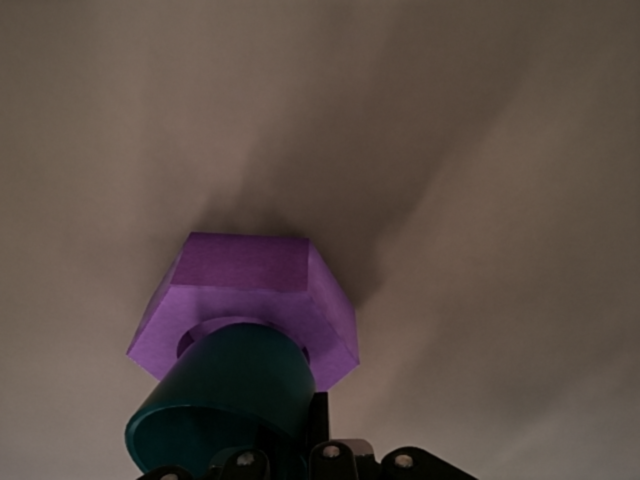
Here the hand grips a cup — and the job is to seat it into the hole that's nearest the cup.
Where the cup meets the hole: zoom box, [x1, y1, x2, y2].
[100, 170, 410, 480]
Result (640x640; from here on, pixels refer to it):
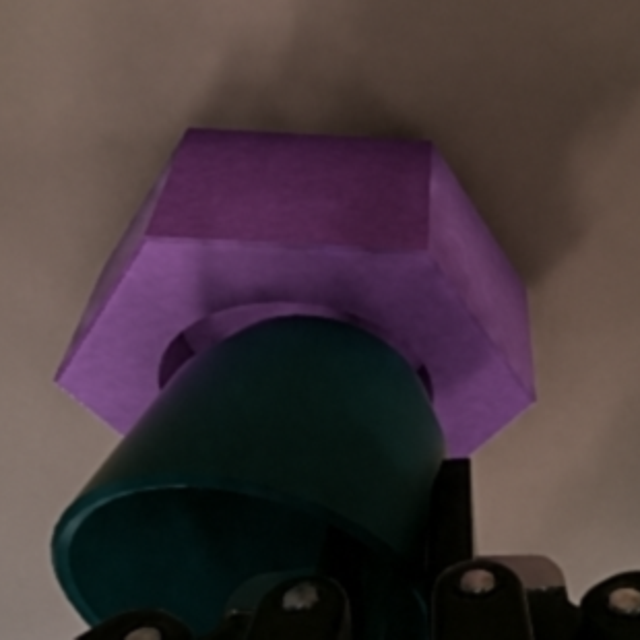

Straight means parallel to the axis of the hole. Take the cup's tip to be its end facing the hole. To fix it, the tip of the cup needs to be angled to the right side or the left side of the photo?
It needs to be angled to the left side.

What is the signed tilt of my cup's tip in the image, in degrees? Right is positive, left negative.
9°

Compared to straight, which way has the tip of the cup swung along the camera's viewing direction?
Away from the camera

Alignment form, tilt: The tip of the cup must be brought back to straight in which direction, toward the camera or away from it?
The tip must be brought back 5° toward the camera.

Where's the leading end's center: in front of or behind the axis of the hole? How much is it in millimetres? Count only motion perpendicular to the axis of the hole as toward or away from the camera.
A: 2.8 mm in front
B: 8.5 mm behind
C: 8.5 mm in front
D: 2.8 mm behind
C

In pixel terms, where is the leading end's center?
(322, 396)

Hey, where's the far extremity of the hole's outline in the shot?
(286, 468)

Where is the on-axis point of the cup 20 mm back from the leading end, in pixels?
(292, 479)

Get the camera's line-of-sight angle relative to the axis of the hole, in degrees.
55°

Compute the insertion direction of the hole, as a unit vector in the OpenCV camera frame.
[0.00, -0.62, 0.79]

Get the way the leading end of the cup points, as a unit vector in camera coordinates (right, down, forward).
[0.14, -0.52, 0.84]

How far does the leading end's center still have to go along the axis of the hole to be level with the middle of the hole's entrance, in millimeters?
5.8 mm

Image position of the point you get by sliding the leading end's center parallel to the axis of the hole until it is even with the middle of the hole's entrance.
(325, 372)
